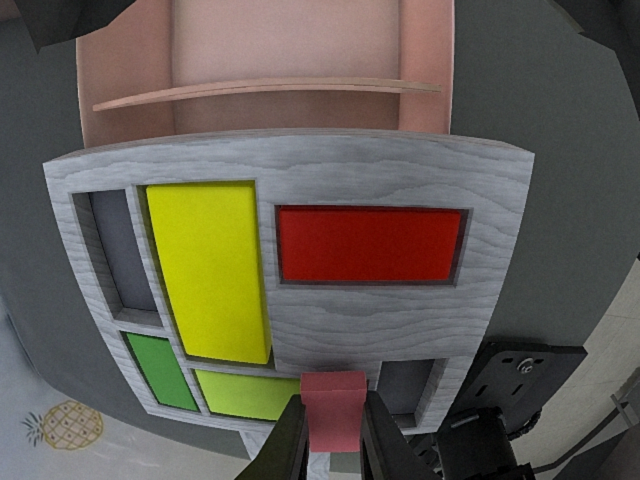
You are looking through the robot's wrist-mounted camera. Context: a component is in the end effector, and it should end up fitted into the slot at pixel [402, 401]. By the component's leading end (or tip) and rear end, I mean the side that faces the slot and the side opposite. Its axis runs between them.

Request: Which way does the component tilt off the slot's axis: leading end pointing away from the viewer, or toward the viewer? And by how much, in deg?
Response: 0°
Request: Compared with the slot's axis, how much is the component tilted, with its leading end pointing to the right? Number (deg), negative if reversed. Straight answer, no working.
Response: -1
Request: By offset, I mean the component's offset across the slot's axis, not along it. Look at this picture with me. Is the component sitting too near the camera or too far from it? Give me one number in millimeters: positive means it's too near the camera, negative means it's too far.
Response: +5.2 mm
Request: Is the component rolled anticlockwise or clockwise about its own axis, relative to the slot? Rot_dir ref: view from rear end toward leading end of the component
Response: anticlockwise
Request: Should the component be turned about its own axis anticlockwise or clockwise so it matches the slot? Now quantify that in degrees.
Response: clockwise, 3°
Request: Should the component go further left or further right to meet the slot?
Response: right
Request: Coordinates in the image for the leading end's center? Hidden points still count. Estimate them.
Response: (334, 408)
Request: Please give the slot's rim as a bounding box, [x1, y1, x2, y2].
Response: [365, 358, 448, 432]
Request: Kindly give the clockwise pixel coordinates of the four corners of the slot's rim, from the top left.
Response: (381, 362), (448, 358), (417, 429), (365, 432)
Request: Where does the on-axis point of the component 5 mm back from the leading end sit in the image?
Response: (334, 420)
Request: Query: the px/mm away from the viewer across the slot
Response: 1.5
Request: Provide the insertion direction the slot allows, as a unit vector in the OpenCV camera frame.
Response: [0.03, -0.44, 0.90]
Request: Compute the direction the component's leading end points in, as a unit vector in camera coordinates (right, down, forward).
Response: [0.02, -0.44, 0.90]
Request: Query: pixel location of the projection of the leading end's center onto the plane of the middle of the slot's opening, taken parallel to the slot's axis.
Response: (334, 401)
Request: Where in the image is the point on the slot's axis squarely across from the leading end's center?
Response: (404, 408)
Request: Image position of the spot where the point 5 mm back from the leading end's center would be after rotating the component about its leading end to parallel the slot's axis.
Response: (334, 420)
